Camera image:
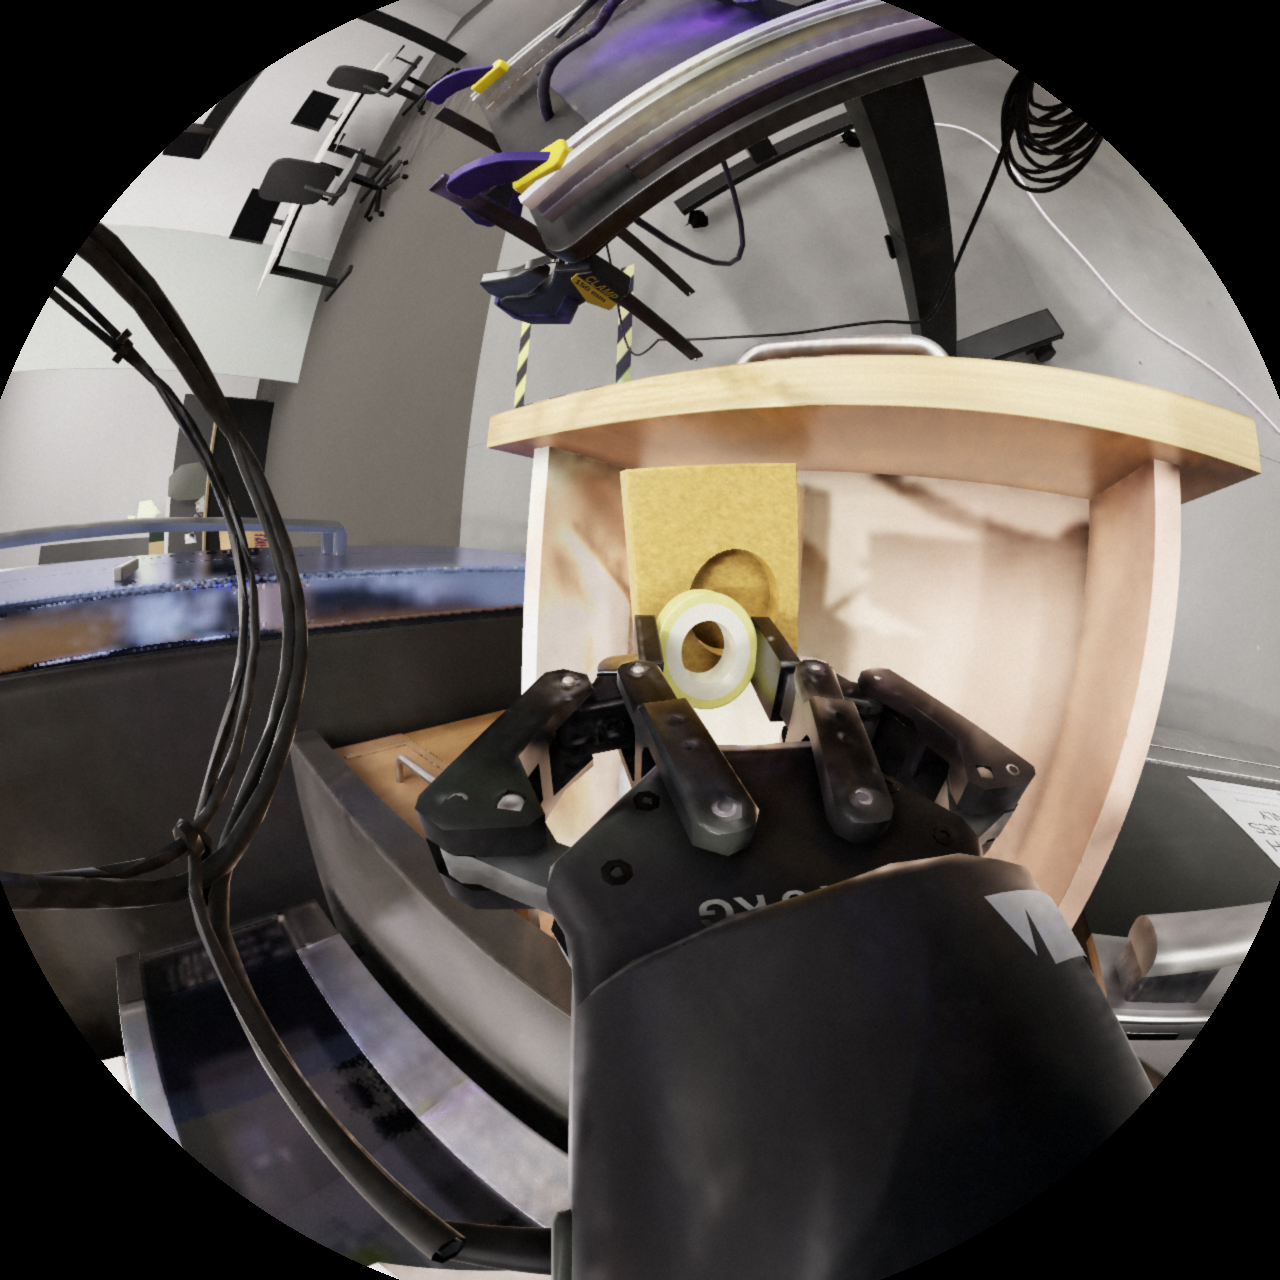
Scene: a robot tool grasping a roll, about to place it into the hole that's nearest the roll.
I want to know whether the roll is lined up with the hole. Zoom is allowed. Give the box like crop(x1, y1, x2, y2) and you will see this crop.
crop(570, 480, 850, 760)
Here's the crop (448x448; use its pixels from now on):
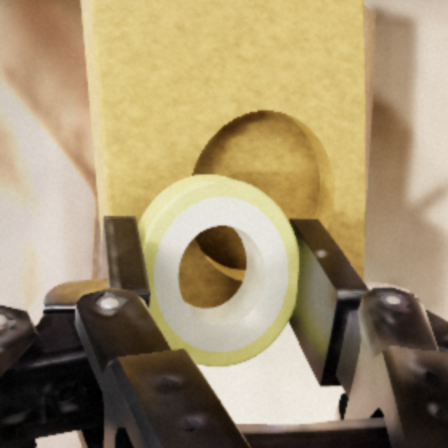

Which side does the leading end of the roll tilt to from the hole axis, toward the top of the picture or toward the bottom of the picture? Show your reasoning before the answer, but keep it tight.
Leading end at (207, 262)
10 mm back along its center line: (215, 271)
If it were straight, that would be at (218, 277)
The difference has a component of 5.8 px toward the top of the picture
At about 4.29 px/mm, that's 5.8 / 4.29 = 1.4 mm
Its rear end leans asin(1.4 / 10) = 8° that way, so its leading end points toward the bottom of the picture
Answer: down

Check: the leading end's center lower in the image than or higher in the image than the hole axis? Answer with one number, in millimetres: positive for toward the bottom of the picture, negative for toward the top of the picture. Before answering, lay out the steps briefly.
Leading end at (207, 262), hole at (263, 199)
Gap along the axis ≈ 11.0 mm
Pushed straight in, it lands at (196, 248)
Its miss has a component of 47.2 px toward the bottom of the picture
Scale that way ≈ 3.92 px/mm
Offset = 47.2 / 3.92 = 12.0 mm
Answer: +12.0

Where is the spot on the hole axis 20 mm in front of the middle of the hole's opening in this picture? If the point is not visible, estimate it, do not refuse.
(292, 221)

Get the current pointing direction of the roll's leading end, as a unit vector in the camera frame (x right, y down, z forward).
[-0.06, -0.19, 0.98]

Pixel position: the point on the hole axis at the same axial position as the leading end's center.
(278, 210)
